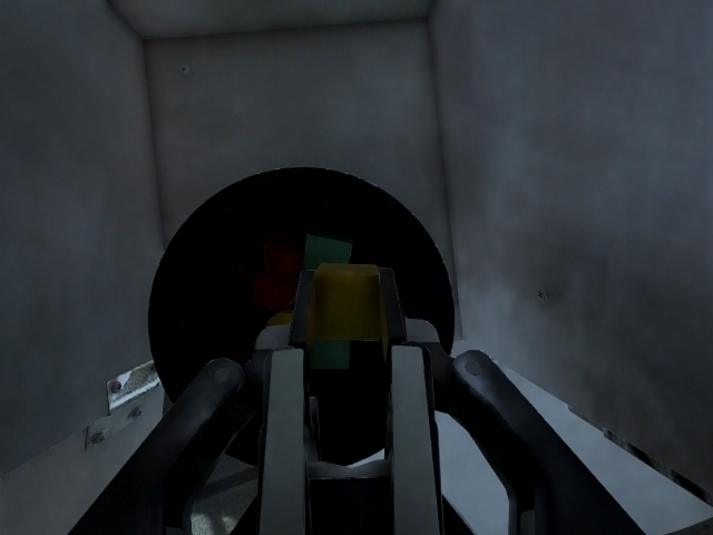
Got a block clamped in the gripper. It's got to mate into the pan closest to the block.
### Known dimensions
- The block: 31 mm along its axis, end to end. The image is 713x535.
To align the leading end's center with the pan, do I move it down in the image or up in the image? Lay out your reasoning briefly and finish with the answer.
Leading end at (347, 291), pan at (303, 319)
Gap along the axis ≈ 2.6 mm
Pushed straight in, it lands at (347, 291)
Its miss has a component of 27.9 px up in the image
Scale that way ≈ 1.77 px/mm
Offset = 27.9 / 1.77 = 15.8 mm
Answer: Down
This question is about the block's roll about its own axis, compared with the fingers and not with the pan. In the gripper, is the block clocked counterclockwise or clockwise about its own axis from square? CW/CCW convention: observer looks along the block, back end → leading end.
Clockwise
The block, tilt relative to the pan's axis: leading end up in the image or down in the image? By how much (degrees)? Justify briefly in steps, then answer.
Leading end at (347, 291)
30 mm back along its center line: (347, 306)
If it were straight, that would be at (347, 296)
The difference has a component of 10.6 px down in the image
At about 2.19 px/mm, that's 10.6 / 2.19 = 4.8 mm
Its back end leans asin(4.8 / 30) = 9° that way, so its leading end points up in the image
Answer: Up, 9 deg
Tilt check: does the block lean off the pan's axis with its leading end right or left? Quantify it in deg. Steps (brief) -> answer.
Leading end at (347, 291)
30 mm back along its center line: (347, 306)
If it were straight, that would be at (347, 296)
The difference has a component of 0.1 px right
At about 2.19 px/mm, that's 0.1 / 2.19 = 0.0 mm
Its back end leans asin(0.0 / 30) = 0° that way
Answer: 0 deg
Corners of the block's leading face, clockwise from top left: (320, 262), (377, 264), (374, 319), (319, 317)
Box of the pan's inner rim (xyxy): [150, 169, 451, 469]
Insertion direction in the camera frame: [-0.03, 0.01, 1.00]
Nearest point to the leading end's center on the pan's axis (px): (302, 319)
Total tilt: 9 deg
